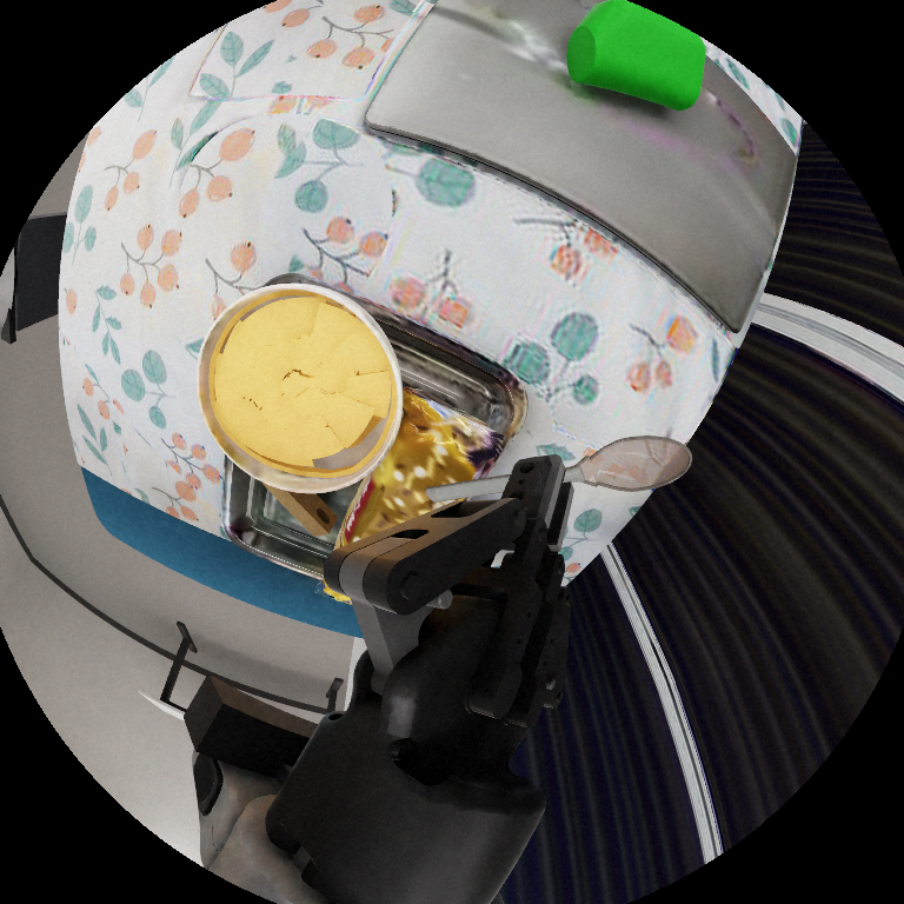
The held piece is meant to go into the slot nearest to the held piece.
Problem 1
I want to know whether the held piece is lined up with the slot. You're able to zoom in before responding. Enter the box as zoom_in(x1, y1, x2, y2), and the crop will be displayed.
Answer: zoom_in(300, 370, 530, 600)
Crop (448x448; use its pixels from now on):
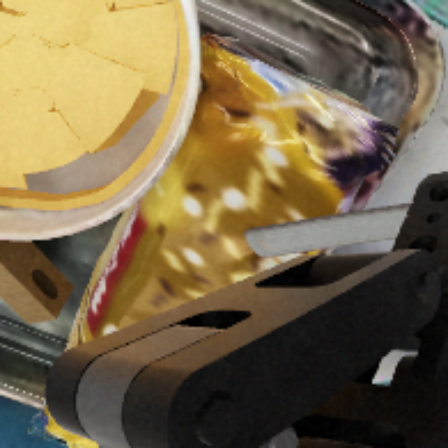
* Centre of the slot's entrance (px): [45, 284]
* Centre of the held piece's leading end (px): [251, 244]
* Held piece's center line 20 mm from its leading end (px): [306, 237]
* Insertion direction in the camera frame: [-0.85, 0.26, 0.46]
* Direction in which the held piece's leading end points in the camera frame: [-0.80, 0.17, 0.57]
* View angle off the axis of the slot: 38°
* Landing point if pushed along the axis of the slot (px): [47, 289]

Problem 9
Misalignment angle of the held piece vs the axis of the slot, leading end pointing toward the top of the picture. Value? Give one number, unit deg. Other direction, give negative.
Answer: +5

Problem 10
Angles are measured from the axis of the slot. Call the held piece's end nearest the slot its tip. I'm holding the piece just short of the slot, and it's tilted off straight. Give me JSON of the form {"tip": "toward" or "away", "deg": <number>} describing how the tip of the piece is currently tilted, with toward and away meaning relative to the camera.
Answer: {"tip": "away", "deg": 7}

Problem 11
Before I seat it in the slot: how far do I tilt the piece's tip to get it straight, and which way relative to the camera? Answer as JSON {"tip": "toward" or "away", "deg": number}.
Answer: {"tip": "toward", "deg": 7}

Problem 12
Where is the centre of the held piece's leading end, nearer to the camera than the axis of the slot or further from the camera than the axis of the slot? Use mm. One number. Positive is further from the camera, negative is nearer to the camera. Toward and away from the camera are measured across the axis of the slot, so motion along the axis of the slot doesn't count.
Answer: +0.5

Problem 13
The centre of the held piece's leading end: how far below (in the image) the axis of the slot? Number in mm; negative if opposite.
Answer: +2.3

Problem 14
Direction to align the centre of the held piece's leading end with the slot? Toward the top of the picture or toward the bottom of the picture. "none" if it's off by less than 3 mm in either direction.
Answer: none
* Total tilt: 8°
